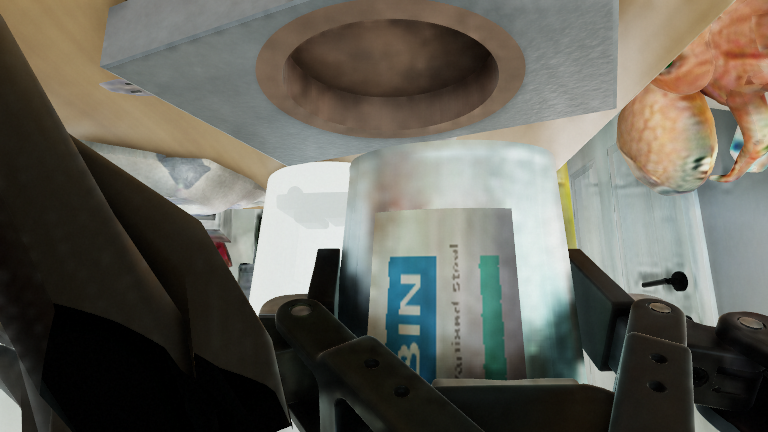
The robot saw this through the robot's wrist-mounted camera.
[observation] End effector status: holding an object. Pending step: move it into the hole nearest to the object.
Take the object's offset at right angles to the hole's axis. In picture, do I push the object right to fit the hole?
No

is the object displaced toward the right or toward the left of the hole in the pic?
toward the right

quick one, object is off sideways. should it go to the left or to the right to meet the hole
to the left

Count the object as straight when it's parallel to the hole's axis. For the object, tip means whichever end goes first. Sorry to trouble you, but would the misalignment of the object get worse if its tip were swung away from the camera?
No

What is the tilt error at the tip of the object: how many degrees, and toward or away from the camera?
8.6° toward the camera

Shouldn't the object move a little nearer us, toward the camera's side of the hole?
Yes

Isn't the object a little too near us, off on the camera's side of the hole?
No
